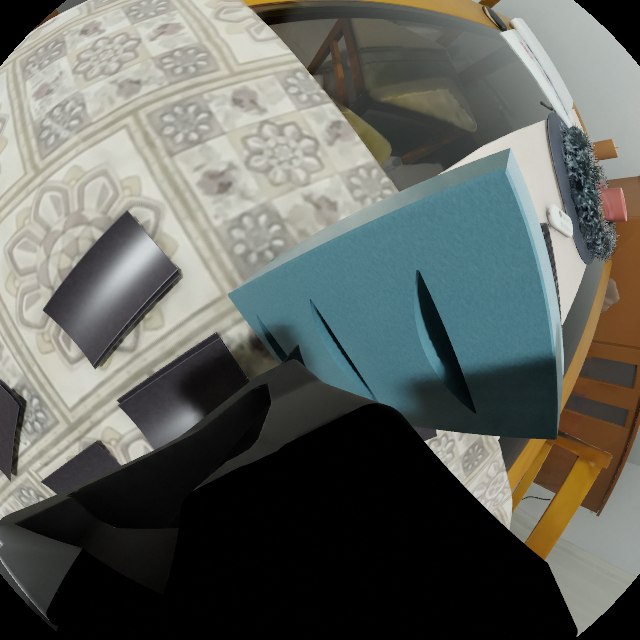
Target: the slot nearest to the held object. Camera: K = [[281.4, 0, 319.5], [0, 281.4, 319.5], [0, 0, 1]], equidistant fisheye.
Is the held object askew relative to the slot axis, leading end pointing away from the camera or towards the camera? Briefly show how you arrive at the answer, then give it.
If it were straight, the held object would be seen about 68° from end-on
It's seen about 60° from end-on
Its back end leans 68 - 60 = 8° towards the camera, so its leading end points away from the camera
=> Away
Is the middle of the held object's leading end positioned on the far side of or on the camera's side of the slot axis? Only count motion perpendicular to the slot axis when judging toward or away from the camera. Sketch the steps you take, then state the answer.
Leading end at (329, 396), slot at (340, 357)
Gap along the axis ≈ 13.2 mm
Pushed straight in, it lands at (348, 372)
Its miss has a component of 7.1 px away from the camera
Scale that way ≈ 1.26 px/mm
Offset = 7.1 / 1.26 = 5.6 mm
=> Far side
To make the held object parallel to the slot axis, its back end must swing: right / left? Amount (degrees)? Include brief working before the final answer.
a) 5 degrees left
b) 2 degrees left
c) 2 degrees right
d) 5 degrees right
Leading end at (329, 396)
10 mm back along its center line: (316, 416)
If it were straight, that would be at (313, 416)
The difference has a component of 2.3 px right
At about 2.78 px/mm, that's 2.3 / 2.78 = 0.8 mm
Its back end leans asin(0.8 / 10) = 5° that way, so its leading end points left
=> a
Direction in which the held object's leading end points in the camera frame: [0.48, -0.58, 0.66]
